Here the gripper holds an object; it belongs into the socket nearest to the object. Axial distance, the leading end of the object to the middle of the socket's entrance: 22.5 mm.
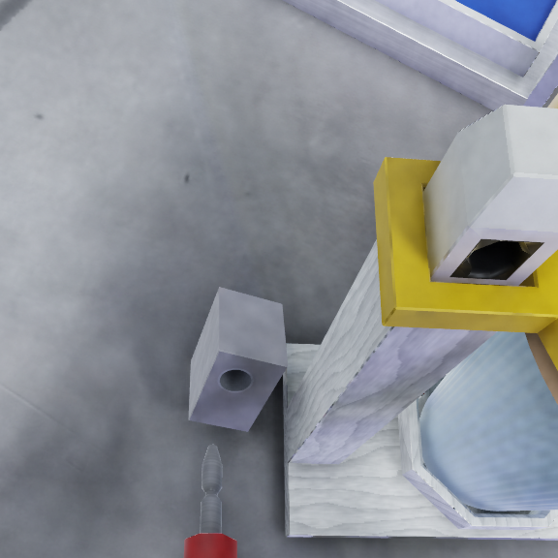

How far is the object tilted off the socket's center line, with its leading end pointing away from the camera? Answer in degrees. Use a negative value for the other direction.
0
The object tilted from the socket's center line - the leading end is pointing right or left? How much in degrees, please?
right, 1°
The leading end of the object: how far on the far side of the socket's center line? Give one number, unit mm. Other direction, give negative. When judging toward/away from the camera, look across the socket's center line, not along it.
4
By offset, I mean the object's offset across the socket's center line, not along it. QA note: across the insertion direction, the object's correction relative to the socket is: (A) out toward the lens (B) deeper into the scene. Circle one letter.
A
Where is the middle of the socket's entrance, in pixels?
x=235, y=380
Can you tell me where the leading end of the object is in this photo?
x=212, y=446
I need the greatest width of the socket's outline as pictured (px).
32 px
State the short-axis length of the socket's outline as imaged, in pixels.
21 px
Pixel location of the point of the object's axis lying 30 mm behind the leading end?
x=210, y=536
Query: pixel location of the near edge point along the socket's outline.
x=235, y=369
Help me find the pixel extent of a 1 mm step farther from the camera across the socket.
2.1
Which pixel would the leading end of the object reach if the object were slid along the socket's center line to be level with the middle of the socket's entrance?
x=213, y=390
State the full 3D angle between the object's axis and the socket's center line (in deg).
1°
